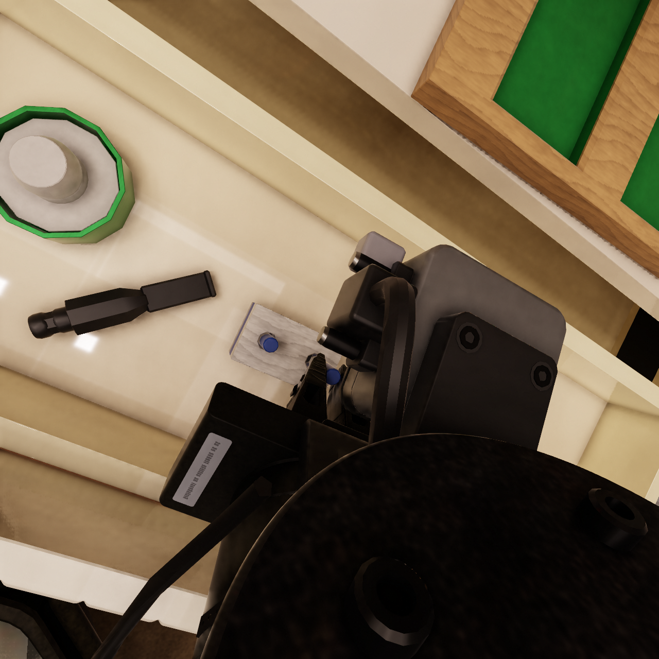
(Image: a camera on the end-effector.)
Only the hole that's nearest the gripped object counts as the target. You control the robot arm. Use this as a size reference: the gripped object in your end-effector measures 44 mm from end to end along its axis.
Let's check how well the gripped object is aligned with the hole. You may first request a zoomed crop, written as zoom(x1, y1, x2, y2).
zoom(260, 310, 360, 410)
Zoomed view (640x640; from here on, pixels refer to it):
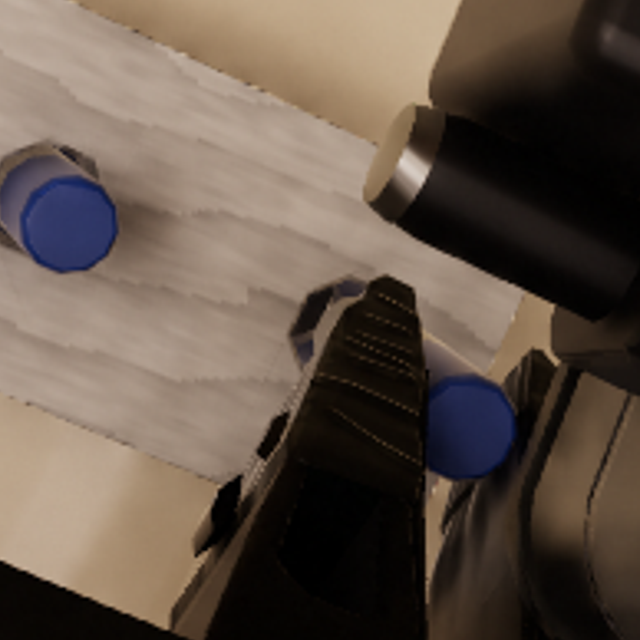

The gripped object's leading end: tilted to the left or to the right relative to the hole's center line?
Right

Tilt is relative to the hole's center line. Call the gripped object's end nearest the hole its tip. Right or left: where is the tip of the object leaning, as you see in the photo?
right

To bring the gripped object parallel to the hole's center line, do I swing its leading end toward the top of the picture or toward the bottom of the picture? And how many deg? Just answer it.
Up, 1°

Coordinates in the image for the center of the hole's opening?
[346, 335]

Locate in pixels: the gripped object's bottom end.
[358, 340]

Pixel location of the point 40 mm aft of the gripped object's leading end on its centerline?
[455, 420]

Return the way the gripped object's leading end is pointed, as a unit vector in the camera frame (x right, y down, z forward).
[-0.23, -0.08, 0.97]

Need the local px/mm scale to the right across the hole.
10.1

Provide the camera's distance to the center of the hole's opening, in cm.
24.6 cm

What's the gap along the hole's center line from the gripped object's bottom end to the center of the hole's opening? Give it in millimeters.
3 mm

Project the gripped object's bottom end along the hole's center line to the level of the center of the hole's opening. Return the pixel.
[350, 335]

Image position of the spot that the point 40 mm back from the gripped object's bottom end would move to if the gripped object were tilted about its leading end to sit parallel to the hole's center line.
[481, 427]

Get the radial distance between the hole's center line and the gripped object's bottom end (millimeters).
0 mm
